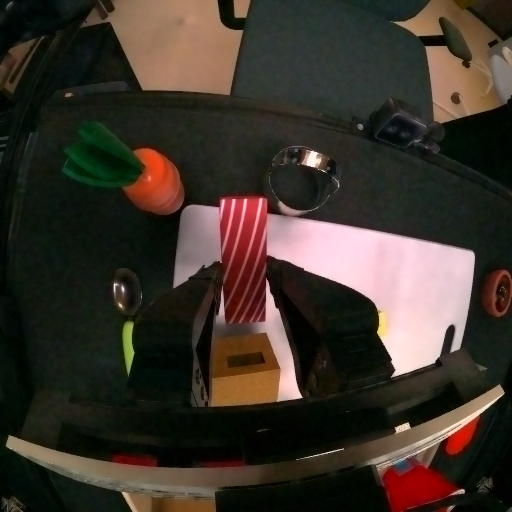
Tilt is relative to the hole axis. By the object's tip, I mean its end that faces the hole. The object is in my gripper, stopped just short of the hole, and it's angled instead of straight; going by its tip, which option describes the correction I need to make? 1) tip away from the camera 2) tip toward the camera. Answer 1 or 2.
1
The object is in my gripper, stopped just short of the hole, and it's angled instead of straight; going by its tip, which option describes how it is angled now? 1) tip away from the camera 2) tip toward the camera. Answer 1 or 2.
2
